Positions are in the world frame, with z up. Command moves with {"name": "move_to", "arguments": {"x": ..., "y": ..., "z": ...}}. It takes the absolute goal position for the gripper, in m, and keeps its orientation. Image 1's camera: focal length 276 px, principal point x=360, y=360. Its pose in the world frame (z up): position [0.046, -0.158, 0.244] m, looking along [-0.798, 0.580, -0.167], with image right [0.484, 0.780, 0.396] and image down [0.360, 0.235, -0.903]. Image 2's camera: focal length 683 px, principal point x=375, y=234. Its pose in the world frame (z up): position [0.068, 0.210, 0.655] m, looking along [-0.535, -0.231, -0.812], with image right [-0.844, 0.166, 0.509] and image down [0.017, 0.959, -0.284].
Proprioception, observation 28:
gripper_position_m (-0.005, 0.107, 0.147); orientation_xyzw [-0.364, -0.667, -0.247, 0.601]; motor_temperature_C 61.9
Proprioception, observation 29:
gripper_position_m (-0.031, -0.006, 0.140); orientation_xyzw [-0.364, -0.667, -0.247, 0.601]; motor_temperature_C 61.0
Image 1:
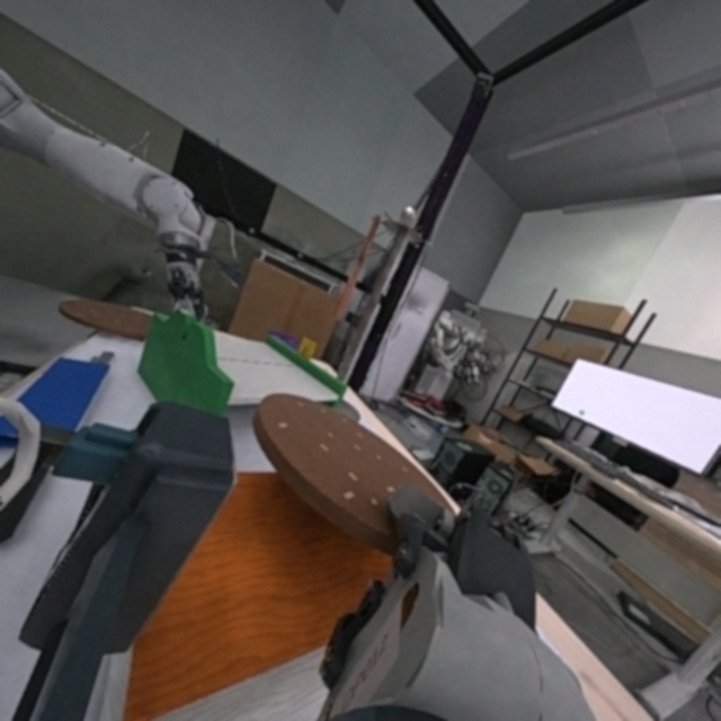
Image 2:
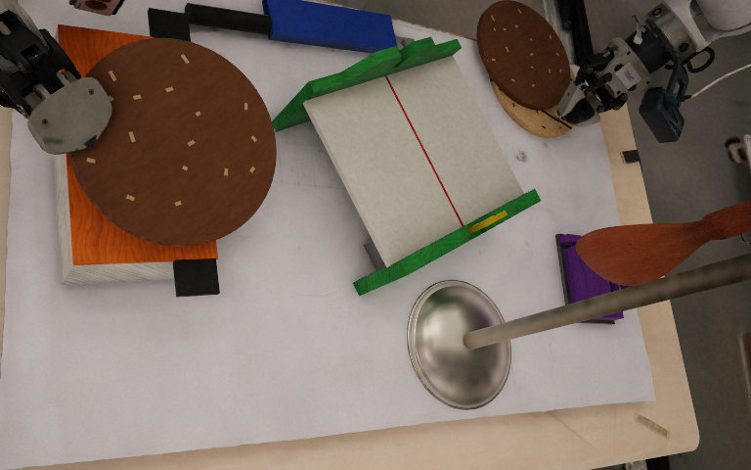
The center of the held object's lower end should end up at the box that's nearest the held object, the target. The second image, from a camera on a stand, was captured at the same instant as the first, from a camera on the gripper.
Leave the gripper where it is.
{"name": "move_to", "arguments": {"x": -0.031, "y": -0.006, "z": 0.140}}
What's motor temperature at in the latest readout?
61.0 C
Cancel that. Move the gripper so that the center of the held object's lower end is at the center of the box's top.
{"name": "move_to", "arguments": {"x": -0.009, "y": -0.021, "z": 0.103}}
